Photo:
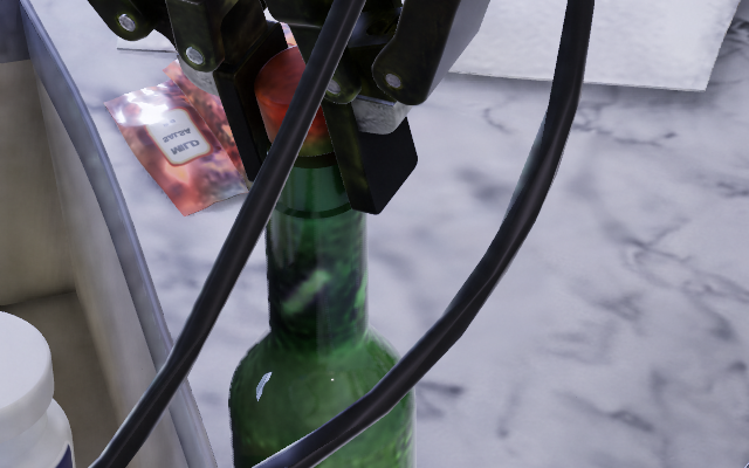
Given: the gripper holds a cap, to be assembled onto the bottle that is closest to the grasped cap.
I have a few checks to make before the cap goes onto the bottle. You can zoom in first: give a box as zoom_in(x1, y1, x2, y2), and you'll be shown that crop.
zoom_in(240, 40, 420, 220)
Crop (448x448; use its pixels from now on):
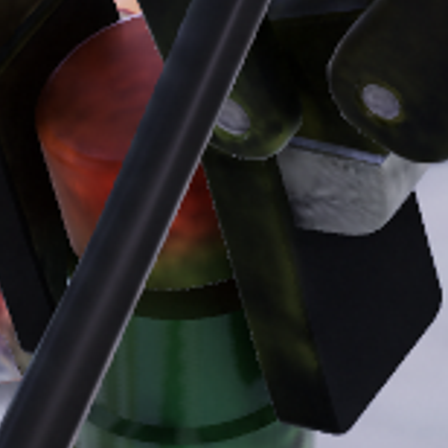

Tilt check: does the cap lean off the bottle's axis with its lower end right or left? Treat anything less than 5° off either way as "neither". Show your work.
Lower end at (198, 204)
10 mm back along its center line: (175, 125)
If it were straight, that would be at (195, 119)
The difference has a component of 20.6 px left
At about 10.42 px/mm, that's 20.6 / 10.42 = 2.0 mm
Its back end leans asin(2.0 / 10) = 12° that way, so its lower end points right
=> Right

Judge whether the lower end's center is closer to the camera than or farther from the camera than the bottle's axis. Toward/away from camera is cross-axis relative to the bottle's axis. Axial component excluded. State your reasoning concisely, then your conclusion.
Lower end at (198, 204), bottle at (181, 251)
Gap along the axis ≈ 4.0 mm
Pushed straight on, it lands at (199, 239)
Its miss has a component of 12.0 px farther from the camera
Scale that way ≈ 5.93 px/mm
Offset = 12.0 / 5.93 = 2.0 mm
=> Farther

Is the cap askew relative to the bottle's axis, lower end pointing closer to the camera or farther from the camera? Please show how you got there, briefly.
If it were straight, the cap would be seen about 55° from end-on
It's seen about 52° from end-on
Its back end leans 55 - 52 = 3° closer to the camera, so its lower end points farther from the camera
=> Farther

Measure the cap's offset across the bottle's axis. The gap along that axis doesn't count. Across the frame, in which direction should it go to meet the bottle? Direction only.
left
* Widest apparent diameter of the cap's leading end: 266 px
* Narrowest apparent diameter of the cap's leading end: 162 px
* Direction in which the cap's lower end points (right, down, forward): [0.21, 0.73, 0.65]
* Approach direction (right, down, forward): [0.01, 0.80, 0.61]
